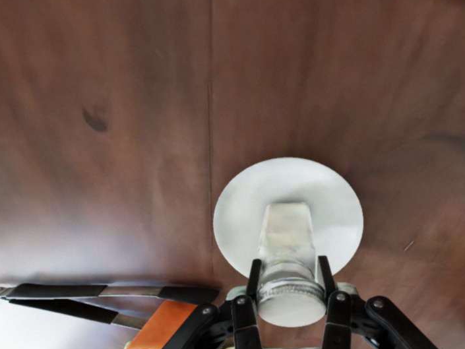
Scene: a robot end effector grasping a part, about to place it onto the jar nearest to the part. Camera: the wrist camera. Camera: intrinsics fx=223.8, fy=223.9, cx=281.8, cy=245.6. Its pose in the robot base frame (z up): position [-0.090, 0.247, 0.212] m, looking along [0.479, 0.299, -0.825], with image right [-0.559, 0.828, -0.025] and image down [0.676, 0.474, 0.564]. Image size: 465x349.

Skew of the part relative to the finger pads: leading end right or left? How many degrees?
1° right

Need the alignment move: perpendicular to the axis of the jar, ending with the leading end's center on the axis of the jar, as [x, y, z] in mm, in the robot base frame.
[2.9, -1.3, 0.0]

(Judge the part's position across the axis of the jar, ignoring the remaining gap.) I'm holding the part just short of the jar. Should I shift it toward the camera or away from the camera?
I should shift it away from the camera.

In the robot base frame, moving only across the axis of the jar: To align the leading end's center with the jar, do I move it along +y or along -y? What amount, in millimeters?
1 mm -y

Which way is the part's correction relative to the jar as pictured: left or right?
Left

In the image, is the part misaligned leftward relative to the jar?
No

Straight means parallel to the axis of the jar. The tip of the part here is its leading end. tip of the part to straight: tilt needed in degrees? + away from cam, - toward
+11°

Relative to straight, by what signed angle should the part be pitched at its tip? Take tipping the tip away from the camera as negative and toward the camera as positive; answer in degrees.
-11°

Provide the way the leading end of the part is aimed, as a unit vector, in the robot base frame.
[-0.15, -0.11, -0.98]
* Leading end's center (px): (291, 297)
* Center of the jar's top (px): (287, 291)
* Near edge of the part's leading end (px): (291, 276)
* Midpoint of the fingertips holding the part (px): (290, 264)
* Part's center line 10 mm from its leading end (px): (291, 311)
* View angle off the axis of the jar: 46°
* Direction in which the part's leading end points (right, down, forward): [0.02, -0.71, 0.71]
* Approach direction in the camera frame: [0.03, -0.56, 0.83]
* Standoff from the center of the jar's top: 7 mm
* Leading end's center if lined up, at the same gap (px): (287, 299)
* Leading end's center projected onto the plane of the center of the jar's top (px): (291, 289)
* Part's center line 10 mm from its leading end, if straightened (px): (291, 310)
